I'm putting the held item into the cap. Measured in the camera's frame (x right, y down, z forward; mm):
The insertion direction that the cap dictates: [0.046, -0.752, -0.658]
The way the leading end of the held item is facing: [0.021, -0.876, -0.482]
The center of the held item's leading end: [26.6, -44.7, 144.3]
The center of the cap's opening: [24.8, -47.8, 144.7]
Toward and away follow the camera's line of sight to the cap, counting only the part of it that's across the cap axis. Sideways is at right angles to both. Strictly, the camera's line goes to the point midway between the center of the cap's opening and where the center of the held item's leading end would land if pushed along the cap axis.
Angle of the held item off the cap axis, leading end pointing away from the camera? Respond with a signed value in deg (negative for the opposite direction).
+12
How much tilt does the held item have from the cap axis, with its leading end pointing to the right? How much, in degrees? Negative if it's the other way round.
-4
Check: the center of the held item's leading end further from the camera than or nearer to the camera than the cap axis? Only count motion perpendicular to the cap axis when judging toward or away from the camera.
nearer
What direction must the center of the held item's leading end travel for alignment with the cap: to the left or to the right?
left
